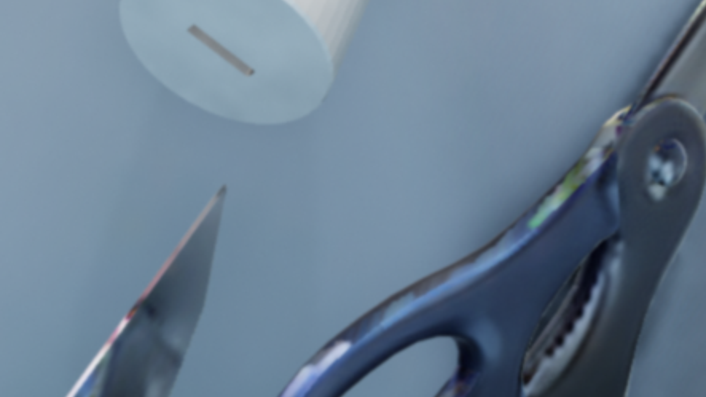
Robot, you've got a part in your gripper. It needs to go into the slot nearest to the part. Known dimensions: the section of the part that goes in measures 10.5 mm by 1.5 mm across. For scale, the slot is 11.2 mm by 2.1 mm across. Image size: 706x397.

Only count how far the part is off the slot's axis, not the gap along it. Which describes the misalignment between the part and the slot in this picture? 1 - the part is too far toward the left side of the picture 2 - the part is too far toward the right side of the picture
2

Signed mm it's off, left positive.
-9 mm

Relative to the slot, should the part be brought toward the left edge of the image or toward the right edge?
It should be brought toward the left edge.

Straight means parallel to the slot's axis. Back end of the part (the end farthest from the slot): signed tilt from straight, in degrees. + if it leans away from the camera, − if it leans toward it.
4°

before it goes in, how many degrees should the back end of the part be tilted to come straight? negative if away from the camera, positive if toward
+4°

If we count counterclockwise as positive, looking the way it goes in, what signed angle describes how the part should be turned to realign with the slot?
13°

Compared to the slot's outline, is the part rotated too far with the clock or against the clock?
with

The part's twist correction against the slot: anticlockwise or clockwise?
The twist correction is anticlockwise.

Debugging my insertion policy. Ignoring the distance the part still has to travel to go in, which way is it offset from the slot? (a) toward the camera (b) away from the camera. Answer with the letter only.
b

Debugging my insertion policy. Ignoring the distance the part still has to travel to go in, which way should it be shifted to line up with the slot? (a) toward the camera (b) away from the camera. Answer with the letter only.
a
